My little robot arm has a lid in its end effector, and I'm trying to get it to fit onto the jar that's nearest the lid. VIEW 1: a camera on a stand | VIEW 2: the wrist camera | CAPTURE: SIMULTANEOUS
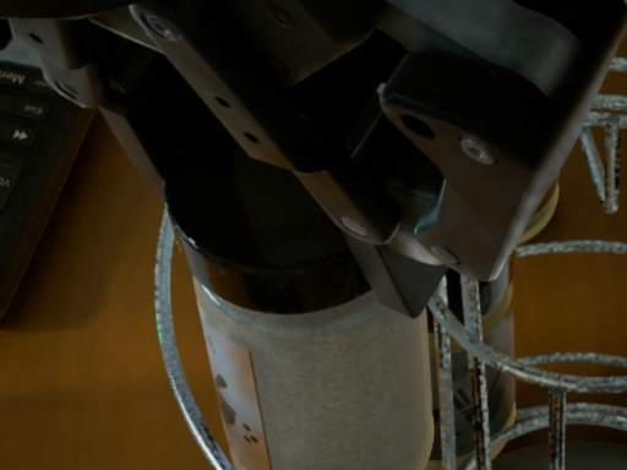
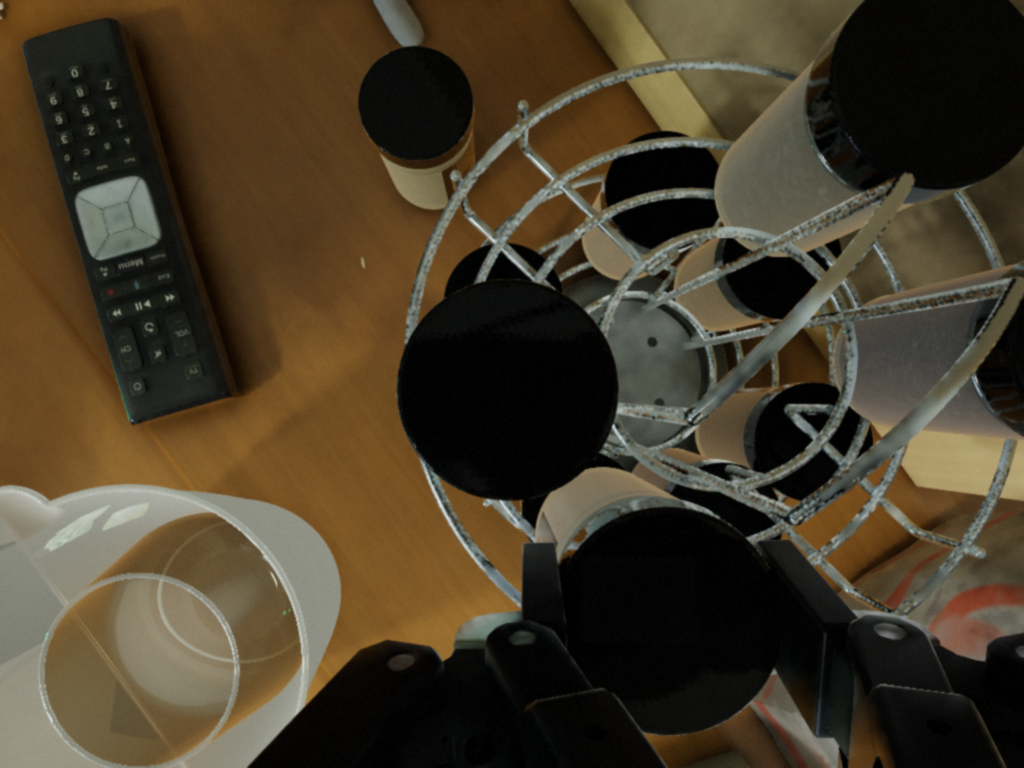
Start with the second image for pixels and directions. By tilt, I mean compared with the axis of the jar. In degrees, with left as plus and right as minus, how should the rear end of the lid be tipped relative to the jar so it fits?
-3°
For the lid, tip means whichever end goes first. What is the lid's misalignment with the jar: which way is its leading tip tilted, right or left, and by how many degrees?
Right, 3 degrees
